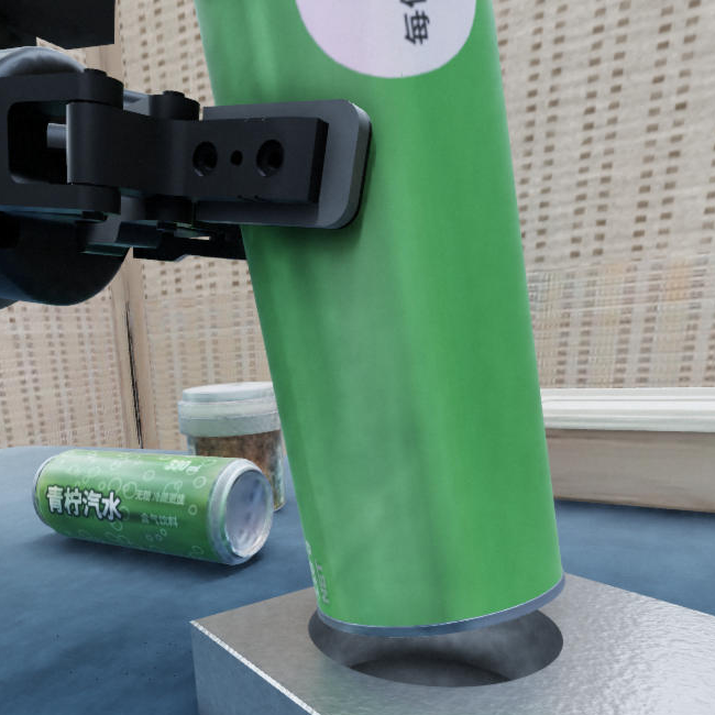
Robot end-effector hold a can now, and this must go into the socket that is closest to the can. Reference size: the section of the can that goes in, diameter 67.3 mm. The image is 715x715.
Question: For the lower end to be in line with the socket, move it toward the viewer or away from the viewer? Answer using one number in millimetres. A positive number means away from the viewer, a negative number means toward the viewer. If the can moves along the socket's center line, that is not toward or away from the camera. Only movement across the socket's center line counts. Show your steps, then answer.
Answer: Lower end at (434, 592), socket at (428, 626)
Gap along the axis ≈ 9.2 mm
Pushed straight in, it lands at (433, 621)
Its miss has a component of 4.9 px away from the viewer
Scale that way ≈ 1.43 px/mm
Offset = 4.9 / 1.43 = 3.4 mm
=> -3.4
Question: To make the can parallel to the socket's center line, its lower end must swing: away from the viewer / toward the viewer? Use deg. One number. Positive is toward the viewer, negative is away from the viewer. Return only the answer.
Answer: -4
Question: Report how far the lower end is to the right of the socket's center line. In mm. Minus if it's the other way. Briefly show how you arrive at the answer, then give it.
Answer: Lower end at (434, 592), socket at (428, 626)
Gap along the axis ≈ 9.2 mm
Pushed straight in, it lands at (433, 621)
Its miss has a component of 4.2 px to the right
Scale that way ≈ 3.63 px/mm
Offset = 4.2 / 3.63 = 1.2 mm
=> 1.2
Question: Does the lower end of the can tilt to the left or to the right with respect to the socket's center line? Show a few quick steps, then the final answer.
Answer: Lower end at (434, 592)
50 mm back along its center line: (405, 419)
If it were straight, that would be at (440, 416)
The difference has a component of 35.0 px to the left
At about 3.92 px/mm, that's 35.0 / 3.92 = 8.9 mm
Its rear end leans asin(8.9 / 50) = 10° that way, so its lower end points to the right
=> Right
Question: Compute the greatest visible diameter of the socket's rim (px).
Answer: 255 px
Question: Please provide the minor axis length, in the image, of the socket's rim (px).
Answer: 103 px
